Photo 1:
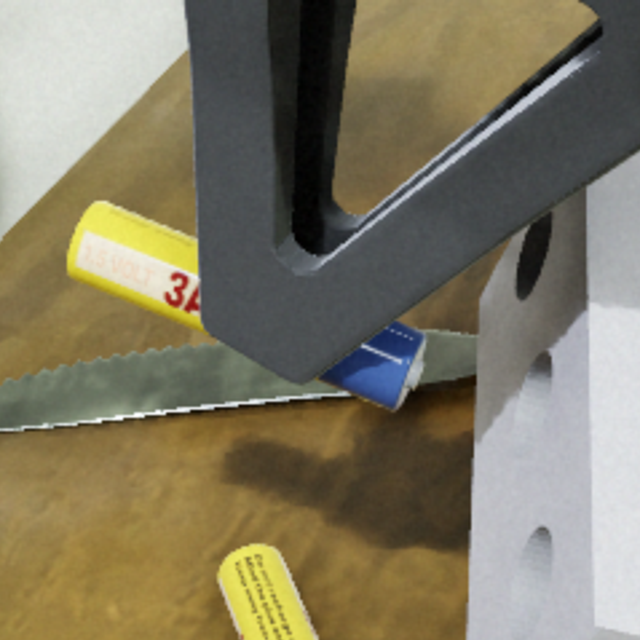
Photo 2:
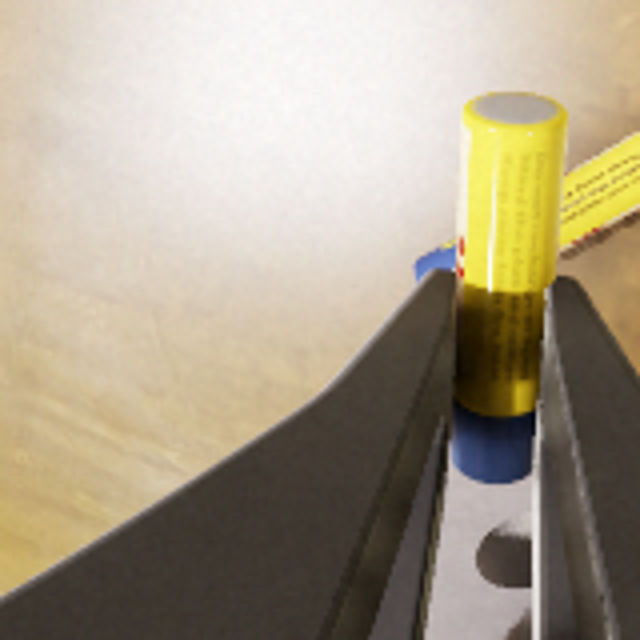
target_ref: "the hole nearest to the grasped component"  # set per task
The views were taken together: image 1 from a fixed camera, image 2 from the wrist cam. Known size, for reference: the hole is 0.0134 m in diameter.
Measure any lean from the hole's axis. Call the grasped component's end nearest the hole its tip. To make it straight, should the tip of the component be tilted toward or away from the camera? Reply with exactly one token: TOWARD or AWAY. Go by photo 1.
AWAY
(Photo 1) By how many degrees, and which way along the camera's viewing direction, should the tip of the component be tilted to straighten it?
17° away from the camera
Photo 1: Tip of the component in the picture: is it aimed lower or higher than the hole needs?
lower
